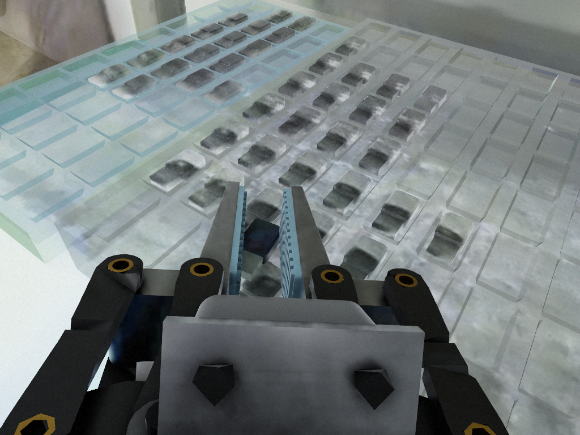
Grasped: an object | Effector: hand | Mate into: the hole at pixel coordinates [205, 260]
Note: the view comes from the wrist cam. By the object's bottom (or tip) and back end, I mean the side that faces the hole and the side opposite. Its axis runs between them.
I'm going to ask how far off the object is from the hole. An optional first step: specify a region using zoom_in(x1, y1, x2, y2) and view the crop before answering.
zoom_in(100, 120, 400, 420)
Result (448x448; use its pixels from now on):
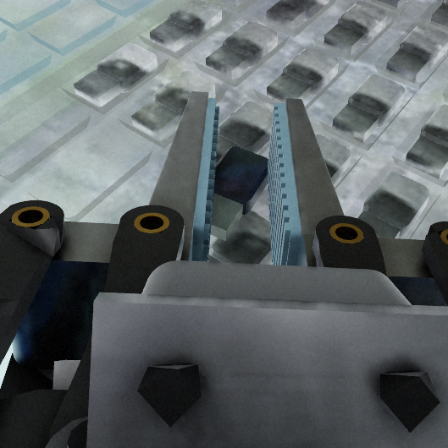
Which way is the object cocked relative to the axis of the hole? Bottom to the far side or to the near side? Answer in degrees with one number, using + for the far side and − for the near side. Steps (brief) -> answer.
Bottom at (229, 199)
10 mm back along its center line: (231, 175)
If it were straight, that would be at (229, 175)
The difference has a component of 0.1 px to the far side
At about 2.73 px/mm, that's 0.1 / 2.73 = 0.0 mm
Its back end leans asin(0.0 / 10) = 0° that way
So: 0
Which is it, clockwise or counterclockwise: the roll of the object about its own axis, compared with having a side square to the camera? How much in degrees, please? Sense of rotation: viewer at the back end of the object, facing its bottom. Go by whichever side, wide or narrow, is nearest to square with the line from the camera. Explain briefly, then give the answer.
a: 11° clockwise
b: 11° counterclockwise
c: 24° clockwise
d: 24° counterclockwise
Across its bottom, its midline runs from (207, 190) to (252, 208)
Square to the camera, that would run from (204, 198) to (255, 201)
So it's rolled about 24° clockwise
So: c
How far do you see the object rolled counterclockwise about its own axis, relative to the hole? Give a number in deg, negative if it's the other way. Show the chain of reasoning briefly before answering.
Across its bottom, its midline runs from (207, 190) to (252, 208)
Matched to the hole, that would run from (209, 187) to (250, 211)
So it's rolled about 11° counterclockwise
So: 11
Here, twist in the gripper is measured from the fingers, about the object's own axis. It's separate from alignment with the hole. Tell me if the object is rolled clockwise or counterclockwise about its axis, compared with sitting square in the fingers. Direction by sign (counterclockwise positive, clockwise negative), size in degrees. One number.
-25
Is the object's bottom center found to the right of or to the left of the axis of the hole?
Right
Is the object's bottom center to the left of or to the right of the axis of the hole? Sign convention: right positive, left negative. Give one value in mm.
20.5
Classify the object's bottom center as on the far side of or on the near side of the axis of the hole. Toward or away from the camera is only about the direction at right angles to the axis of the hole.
Near side
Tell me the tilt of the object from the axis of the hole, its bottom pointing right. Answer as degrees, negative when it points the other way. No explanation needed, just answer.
-4
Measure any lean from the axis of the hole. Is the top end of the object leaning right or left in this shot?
Right.
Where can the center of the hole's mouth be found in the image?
(157, 209)
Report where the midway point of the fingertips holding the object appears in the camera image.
(244, 139)
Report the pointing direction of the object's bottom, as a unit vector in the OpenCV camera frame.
[-0.10, 0.71, 0.69]
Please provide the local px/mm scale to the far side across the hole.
2.7
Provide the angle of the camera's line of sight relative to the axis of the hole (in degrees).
40°
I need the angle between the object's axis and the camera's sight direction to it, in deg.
41°
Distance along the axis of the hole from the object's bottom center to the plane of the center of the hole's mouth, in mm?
5.5 mm
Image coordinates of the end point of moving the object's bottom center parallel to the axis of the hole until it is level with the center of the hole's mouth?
(230, 211)
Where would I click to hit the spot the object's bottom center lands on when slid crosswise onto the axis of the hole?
(155, 197)
